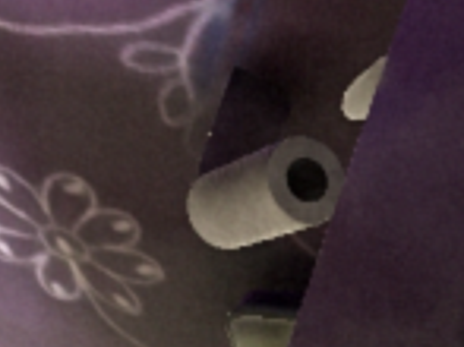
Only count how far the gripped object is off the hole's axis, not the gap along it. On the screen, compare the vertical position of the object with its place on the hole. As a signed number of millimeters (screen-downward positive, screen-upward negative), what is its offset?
-5.9 mm
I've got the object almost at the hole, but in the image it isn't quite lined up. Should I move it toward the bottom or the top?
bottom
